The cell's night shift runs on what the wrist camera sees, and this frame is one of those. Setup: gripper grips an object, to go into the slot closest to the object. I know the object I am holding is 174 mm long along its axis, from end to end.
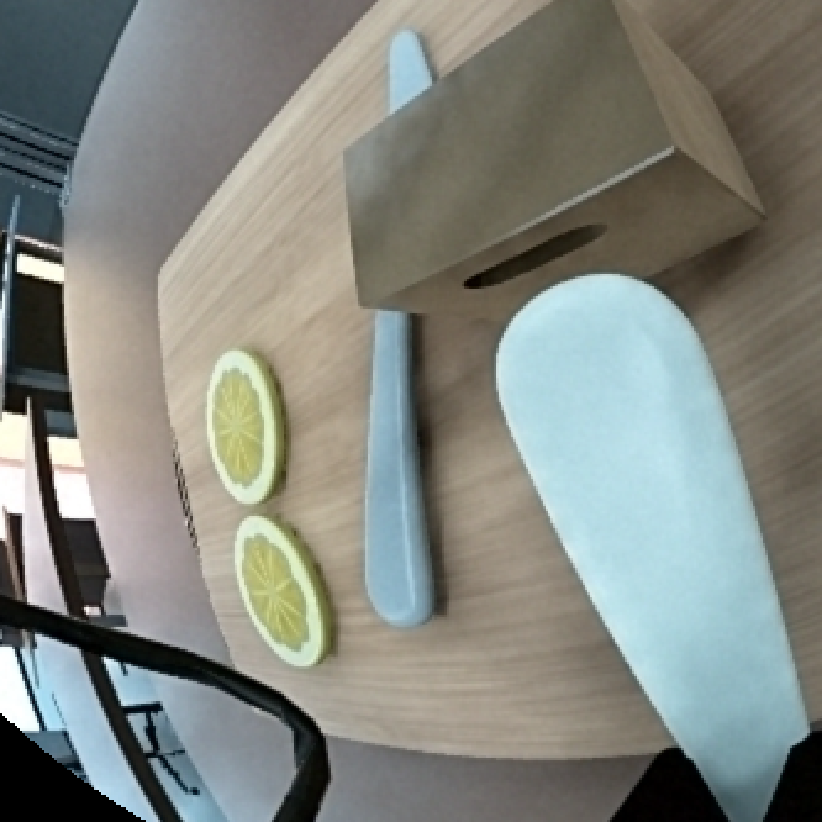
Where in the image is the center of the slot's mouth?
x=531, y=259
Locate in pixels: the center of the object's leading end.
x=559, y=284
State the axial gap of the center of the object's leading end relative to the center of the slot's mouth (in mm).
9.1 mm
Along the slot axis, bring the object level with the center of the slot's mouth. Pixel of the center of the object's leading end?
x=538, y=210
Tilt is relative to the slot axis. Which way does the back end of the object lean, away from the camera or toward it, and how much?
Away from the camera, 5.9 degrees.
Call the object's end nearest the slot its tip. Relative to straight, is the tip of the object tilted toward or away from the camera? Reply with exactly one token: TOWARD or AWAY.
TOWARD
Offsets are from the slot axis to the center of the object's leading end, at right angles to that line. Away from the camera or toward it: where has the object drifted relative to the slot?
Toward it
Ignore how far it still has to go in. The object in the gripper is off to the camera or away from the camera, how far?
To the camera, 17.3 mm.
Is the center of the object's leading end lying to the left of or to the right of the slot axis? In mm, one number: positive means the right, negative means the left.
2.4
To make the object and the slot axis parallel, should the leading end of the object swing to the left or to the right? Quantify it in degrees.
Right, 4.2°
